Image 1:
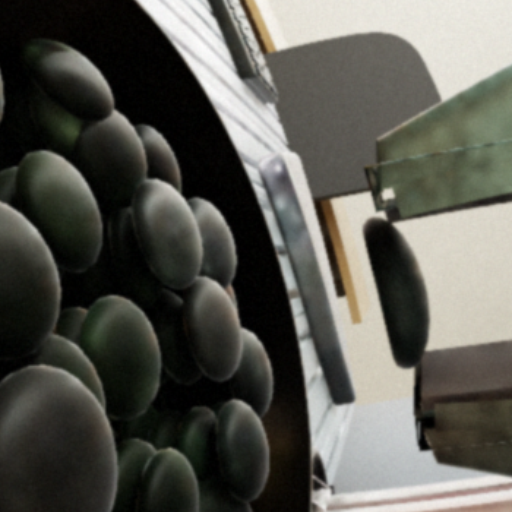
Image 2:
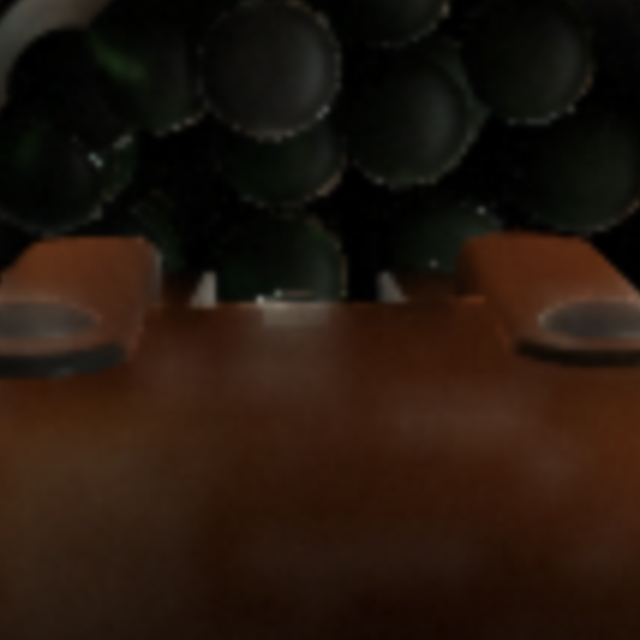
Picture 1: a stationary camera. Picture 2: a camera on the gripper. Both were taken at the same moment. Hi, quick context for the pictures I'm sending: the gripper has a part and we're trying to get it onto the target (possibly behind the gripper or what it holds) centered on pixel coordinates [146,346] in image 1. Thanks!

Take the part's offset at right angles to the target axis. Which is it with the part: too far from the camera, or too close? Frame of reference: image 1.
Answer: Too close to the camera, 2 mm.

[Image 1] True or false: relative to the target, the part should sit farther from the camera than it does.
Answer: True

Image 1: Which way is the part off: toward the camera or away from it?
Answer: Toward the camera, 2 mm.
